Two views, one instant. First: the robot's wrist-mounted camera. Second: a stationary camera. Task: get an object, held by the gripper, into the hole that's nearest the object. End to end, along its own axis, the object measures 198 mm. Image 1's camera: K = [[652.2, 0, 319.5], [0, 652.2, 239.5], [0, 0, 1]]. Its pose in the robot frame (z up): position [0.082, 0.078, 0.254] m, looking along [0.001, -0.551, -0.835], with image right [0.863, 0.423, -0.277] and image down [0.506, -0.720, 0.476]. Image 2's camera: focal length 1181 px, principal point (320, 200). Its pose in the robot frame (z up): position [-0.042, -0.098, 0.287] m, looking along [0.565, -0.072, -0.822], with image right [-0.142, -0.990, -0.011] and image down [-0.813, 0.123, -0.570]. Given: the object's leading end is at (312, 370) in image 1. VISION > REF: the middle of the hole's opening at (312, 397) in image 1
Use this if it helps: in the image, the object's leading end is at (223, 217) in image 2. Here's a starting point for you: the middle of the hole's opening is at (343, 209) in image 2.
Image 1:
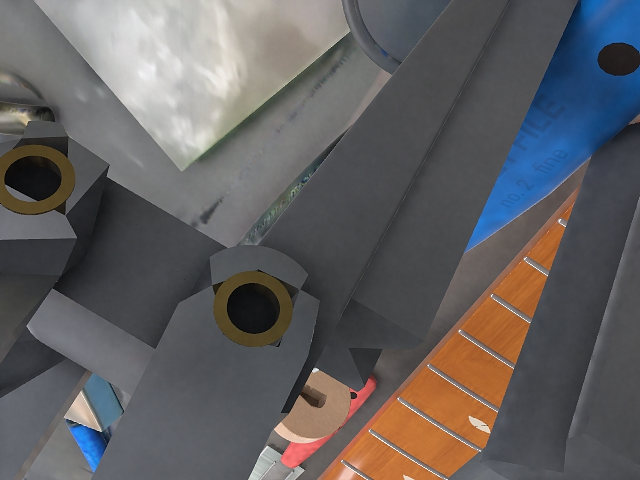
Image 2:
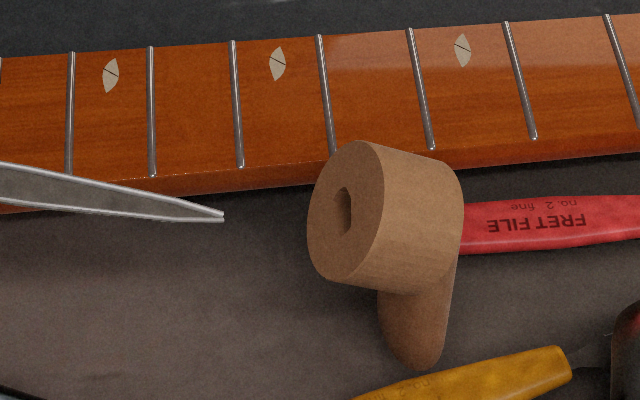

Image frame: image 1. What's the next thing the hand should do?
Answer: Swing the object's rear end 3.0 deg toward the bottom of the picture, pivoting on its leading end. Move the object 6.6 mm to the right and 5.5 mm toward the bottom of the picture. Then slide it straight in.
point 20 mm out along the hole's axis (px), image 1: (322, 390)
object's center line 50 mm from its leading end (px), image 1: (347, 333)
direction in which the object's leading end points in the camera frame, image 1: [-0.23, 0.41, 0.88]
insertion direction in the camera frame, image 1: [-0.21, 0.36, 0.91]
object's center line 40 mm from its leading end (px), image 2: (45, 187)
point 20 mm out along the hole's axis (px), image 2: (270, 193)
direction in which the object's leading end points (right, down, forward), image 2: [0.87, 0.16, 0.46]
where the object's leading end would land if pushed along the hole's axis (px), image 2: (345, 243)
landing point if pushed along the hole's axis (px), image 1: (297, 383)
